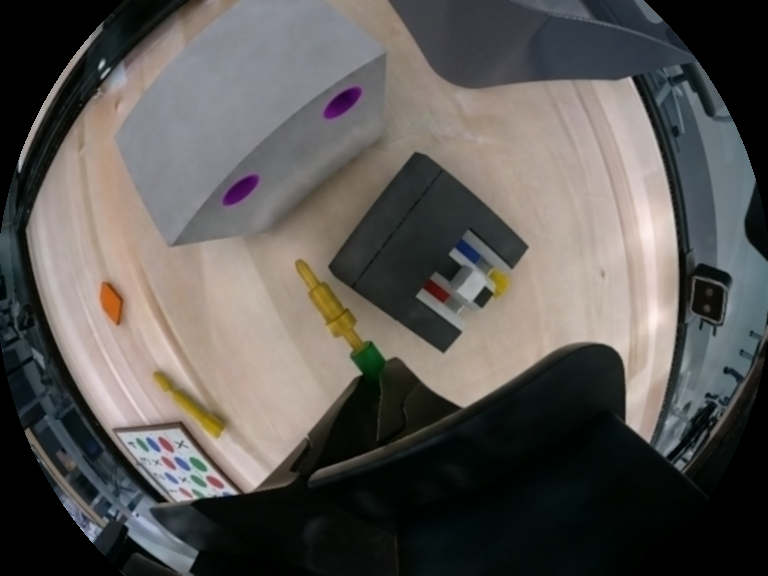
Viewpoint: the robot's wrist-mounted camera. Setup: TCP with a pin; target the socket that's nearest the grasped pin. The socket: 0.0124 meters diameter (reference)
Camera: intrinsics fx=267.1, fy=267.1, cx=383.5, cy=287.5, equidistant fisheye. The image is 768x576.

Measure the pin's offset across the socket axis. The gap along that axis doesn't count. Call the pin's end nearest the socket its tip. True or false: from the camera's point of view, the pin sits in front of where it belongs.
False
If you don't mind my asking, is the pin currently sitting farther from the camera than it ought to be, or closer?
farther
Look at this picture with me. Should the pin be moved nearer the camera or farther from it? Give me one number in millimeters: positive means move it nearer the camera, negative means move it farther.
+6.8 mm
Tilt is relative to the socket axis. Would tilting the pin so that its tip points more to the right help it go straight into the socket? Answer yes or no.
no
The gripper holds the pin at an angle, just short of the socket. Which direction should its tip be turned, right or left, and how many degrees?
Left, 5.1 degrees
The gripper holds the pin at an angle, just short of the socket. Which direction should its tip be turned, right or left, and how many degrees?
Left, 5.1 degrees
